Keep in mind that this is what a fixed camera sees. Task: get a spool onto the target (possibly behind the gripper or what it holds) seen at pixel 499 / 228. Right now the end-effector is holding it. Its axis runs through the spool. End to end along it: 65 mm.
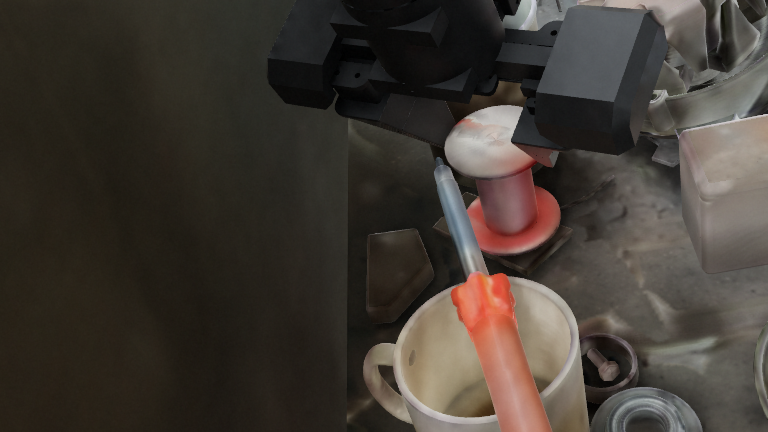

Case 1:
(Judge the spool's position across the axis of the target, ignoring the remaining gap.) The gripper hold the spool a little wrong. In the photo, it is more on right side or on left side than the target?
Right side
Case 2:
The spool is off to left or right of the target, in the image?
Right
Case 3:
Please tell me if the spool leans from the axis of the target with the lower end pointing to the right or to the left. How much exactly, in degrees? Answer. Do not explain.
0 degrees
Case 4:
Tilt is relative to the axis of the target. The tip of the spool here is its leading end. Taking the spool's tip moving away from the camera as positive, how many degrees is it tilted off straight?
2°
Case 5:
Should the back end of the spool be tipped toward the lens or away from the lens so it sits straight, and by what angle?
Away from the lens, 2°
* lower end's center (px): [511, 220]
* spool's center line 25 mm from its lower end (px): [505, 191]
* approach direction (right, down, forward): [0.25, 0.69, 0.68]
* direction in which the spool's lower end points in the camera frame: [0.24, 0.66, 0.71]
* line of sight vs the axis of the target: 44 degrees
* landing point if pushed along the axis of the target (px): [513, 226]
